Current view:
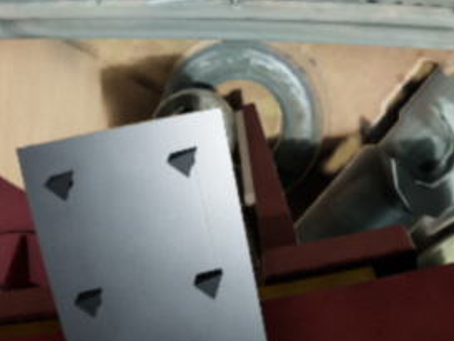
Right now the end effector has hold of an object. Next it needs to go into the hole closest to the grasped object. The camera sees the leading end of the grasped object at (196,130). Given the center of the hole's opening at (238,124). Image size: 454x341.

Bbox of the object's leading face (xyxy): [154, 88, 238, 172]
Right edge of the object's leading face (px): (238,130)
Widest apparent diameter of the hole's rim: 109 px
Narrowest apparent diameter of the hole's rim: 106 px
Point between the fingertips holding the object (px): (199,153)
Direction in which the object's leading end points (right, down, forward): [0.14, -0.14, 0.98]
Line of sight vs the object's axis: 12 deg

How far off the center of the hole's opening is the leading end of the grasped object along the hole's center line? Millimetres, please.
Can't tell exactly when looking along the axis: probably 20 to 40 mm. A side view would help.
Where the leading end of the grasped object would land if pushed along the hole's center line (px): (209,125)

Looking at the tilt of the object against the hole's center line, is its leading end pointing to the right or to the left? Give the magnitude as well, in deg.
Can't tell exactly from this view: probably between 8 deg left and 31 deg right. A closer look or another angle would help.

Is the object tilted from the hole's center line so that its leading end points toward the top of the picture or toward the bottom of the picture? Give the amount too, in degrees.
Unclear from this view: somewhere between 14 deg up and 25 deg down. A closer look or another angle would help.
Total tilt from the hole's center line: 2 deg
